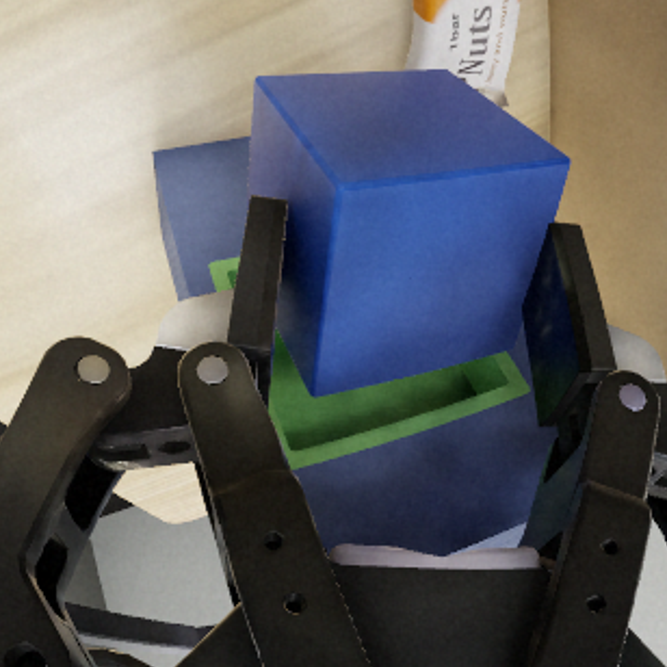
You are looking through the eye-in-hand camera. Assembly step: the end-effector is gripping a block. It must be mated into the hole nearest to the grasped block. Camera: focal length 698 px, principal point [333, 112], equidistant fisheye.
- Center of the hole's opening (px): [362, 328]
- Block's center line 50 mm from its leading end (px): [404, 118]
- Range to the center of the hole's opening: 17.9 cm
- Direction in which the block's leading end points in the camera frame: [-0.11, 0.91, 0.39]
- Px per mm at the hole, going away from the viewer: 3.1
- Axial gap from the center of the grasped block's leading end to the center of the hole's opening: 9.9 mm
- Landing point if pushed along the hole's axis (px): [368, 329]
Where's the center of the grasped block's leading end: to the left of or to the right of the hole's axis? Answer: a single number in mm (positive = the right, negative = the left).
+1.5
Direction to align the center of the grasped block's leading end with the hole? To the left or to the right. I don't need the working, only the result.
Left
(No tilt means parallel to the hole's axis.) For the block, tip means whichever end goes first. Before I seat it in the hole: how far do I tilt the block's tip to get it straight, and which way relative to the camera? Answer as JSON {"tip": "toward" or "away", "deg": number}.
{"tip": "away", "deg": 12}
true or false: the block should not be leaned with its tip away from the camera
false
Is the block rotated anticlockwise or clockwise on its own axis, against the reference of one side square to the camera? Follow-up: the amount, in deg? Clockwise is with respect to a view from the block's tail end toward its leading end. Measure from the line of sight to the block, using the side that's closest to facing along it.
Anticlockwise, 31°
